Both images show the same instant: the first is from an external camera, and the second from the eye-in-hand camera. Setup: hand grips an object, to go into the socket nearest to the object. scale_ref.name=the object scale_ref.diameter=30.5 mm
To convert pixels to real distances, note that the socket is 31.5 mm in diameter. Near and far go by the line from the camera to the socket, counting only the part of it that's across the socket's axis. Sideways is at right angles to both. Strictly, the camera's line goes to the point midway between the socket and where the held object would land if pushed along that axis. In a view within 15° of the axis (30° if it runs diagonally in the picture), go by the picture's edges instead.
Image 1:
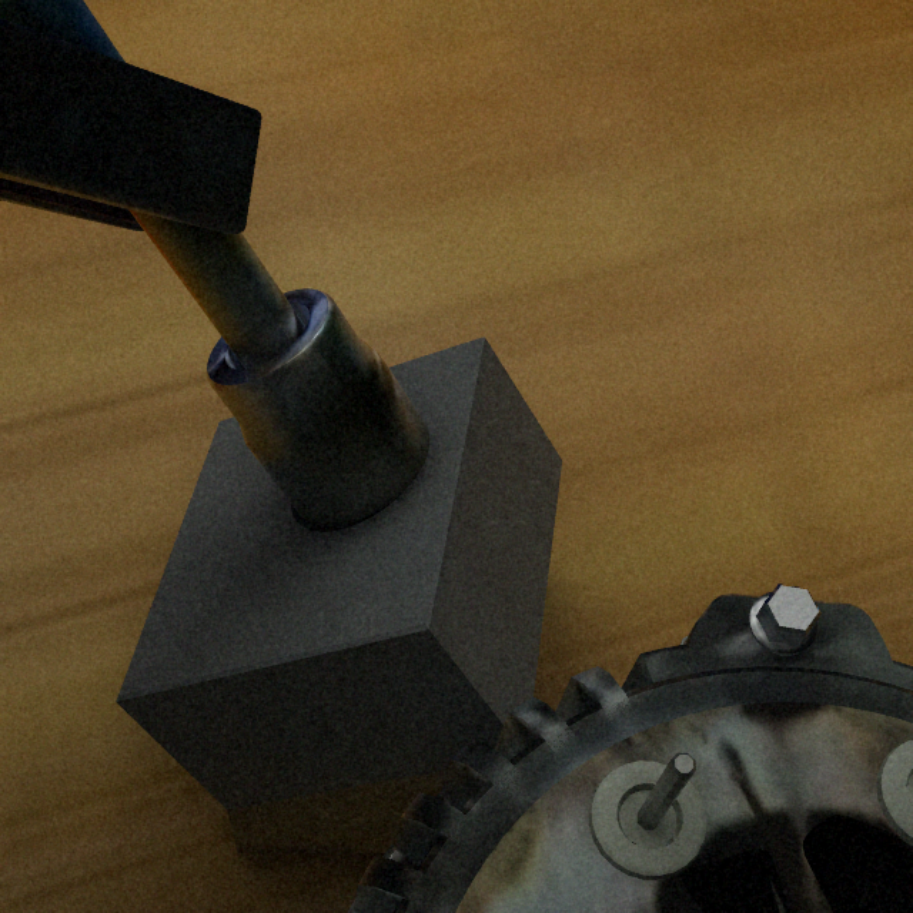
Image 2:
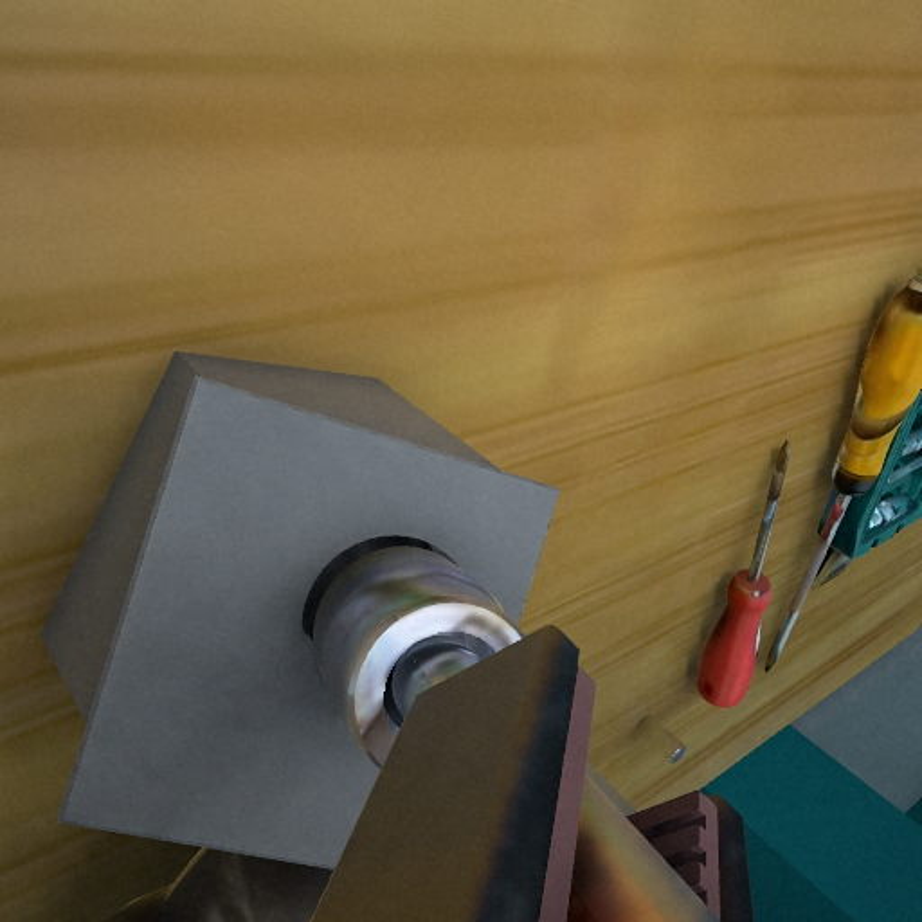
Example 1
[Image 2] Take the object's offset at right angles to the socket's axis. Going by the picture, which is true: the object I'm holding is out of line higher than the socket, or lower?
lower
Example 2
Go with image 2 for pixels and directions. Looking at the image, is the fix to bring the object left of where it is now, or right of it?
The fix is to bring it left.
